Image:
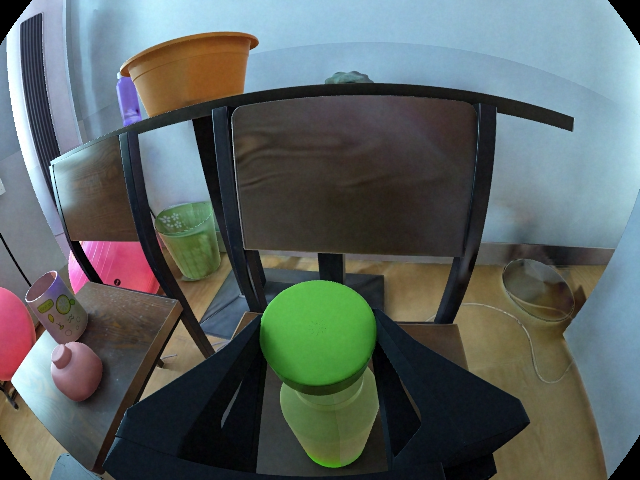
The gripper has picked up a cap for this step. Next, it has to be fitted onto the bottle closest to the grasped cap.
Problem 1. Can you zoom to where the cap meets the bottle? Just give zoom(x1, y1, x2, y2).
zoom(220, 290, 380, 450)
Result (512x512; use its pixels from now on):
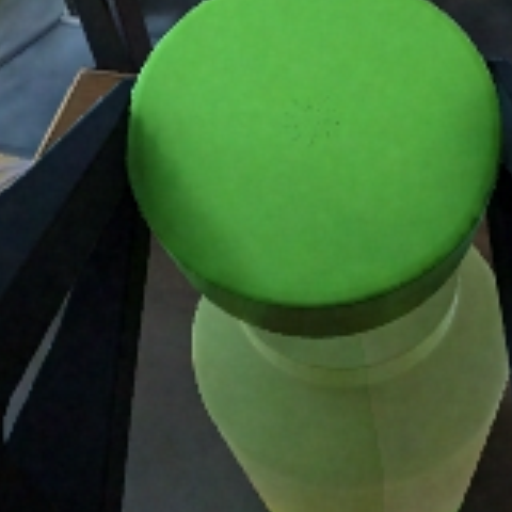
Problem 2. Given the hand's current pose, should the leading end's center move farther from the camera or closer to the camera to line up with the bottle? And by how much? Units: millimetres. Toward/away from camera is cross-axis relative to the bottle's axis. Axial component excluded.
2.0 mm farther
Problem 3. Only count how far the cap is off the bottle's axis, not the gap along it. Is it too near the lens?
Yes
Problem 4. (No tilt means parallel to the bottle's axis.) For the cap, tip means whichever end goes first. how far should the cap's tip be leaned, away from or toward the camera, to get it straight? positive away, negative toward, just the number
-12°
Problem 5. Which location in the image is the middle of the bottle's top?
(343, 263)
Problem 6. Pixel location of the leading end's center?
(318, 181)
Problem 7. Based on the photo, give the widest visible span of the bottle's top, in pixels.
233
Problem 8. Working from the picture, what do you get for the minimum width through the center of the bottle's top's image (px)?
197
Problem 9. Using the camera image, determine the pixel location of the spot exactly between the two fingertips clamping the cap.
(314, 104)
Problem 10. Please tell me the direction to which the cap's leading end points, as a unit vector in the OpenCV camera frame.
[0.04, 0.70, 0.71]
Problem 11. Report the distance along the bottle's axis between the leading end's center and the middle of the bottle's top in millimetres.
31.9 mm
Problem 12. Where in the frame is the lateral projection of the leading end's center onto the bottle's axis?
(334, 168)
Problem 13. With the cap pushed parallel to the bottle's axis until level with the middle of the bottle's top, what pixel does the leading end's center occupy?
(331, 274)
